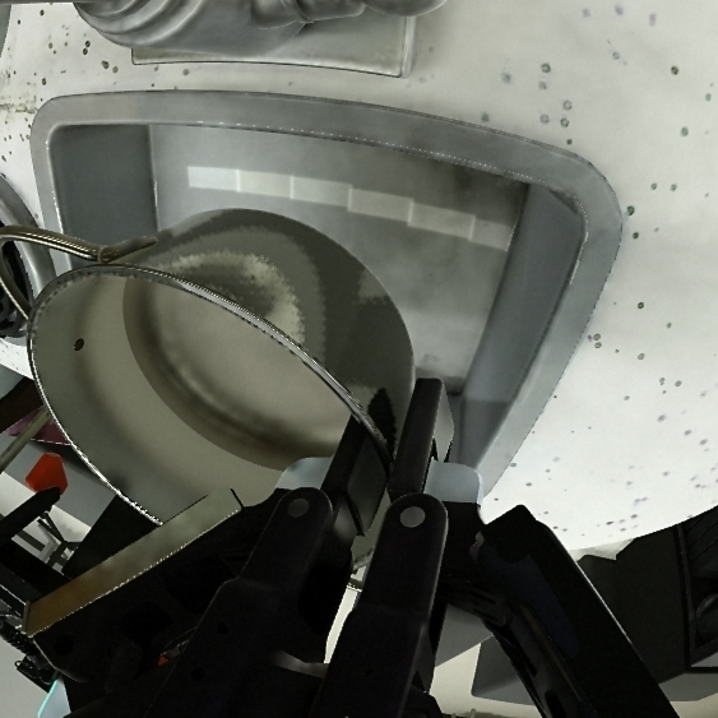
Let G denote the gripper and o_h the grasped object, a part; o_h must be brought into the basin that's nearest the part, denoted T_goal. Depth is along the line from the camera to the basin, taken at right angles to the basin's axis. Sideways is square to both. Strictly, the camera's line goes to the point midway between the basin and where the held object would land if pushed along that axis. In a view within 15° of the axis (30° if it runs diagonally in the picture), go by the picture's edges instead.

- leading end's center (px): (267, 344)
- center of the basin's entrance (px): (259, 317)
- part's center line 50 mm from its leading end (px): (202, 435)
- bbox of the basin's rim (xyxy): [43, 124, 598, 498]
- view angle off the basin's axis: 42°
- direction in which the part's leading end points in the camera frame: [0.38, -0.59, 0.71]
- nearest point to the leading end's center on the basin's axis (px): (240, 341)
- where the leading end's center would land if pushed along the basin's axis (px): (285, 318)
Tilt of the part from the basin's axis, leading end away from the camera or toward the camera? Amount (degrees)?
toward, 1°
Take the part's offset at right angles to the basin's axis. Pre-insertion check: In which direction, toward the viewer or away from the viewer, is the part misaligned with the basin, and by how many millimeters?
Toward the viewer, 8 mm
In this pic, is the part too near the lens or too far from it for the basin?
Too near
